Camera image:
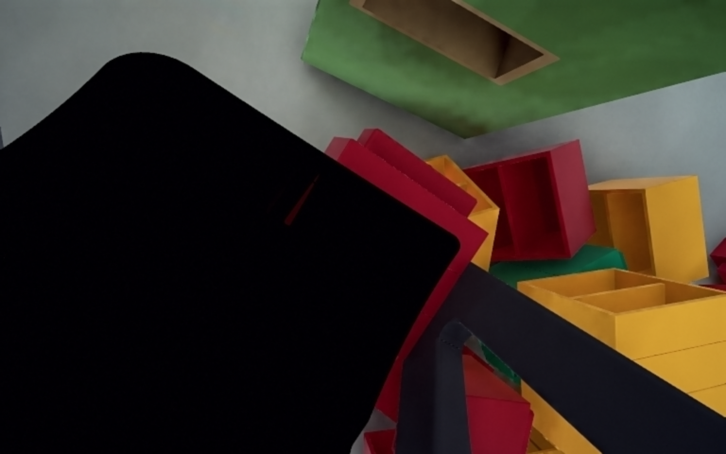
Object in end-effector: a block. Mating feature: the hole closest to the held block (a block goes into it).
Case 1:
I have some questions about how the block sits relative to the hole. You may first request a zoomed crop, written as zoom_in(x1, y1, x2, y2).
zoom_in(300, 0, 660, 360)
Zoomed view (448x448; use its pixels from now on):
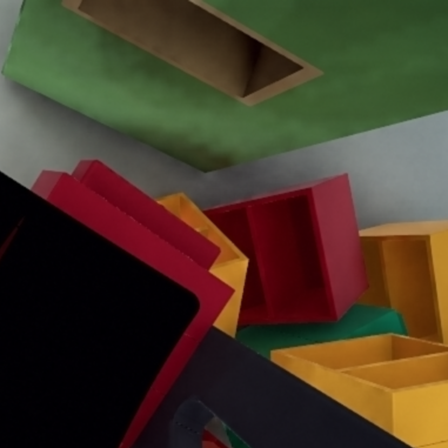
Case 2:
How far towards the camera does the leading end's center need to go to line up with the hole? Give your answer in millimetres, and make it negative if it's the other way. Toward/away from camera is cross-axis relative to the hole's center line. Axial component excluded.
0
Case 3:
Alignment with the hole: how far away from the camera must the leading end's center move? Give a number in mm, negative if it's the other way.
0
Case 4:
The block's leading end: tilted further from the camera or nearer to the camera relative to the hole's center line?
Nearer
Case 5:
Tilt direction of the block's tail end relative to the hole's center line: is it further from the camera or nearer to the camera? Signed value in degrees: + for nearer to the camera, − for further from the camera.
-4
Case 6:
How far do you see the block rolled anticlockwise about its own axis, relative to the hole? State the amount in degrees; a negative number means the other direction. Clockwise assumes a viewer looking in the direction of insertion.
-4
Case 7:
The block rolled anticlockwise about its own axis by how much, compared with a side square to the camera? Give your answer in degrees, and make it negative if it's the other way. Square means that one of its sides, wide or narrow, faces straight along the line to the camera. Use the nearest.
-22
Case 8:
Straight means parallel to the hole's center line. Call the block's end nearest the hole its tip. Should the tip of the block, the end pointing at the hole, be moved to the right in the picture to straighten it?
No
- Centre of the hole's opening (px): (185, 37)
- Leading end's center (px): (152, 203)
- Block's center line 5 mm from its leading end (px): (135, 231)
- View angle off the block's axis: 82°
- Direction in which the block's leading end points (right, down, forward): [0.54, -0.84, -0.06]
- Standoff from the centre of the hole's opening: 26 mm
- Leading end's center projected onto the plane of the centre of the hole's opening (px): (212, 48)
